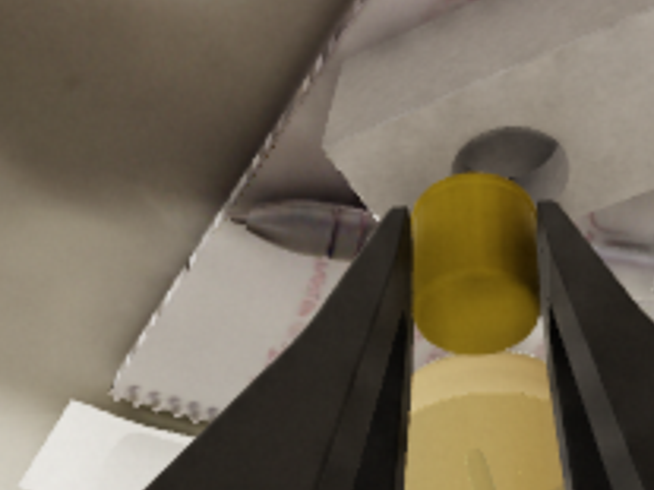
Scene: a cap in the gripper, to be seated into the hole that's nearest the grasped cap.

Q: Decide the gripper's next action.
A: Shift the cap 7.3 mm to the right and 2.7 mm further from the camera. Then push it straight in.
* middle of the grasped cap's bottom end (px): (474, 220)
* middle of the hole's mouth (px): (510, 174)
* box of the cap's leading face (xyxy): [411, 171, 537, 264]
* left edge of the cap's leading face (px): (411, 225)
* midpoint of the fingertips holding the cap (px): (474, 232)
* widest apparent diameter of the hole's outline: 120 px
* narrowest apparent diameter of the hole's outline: 91 px
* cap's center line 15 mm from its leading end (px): (476, 294)
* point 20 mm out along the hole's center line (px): (520, 258)
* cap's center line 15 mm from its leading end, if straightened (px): (477, 295)
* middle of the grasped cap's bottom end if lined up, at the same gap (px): (517, 227)
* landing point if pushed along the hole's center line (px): (471, 166)
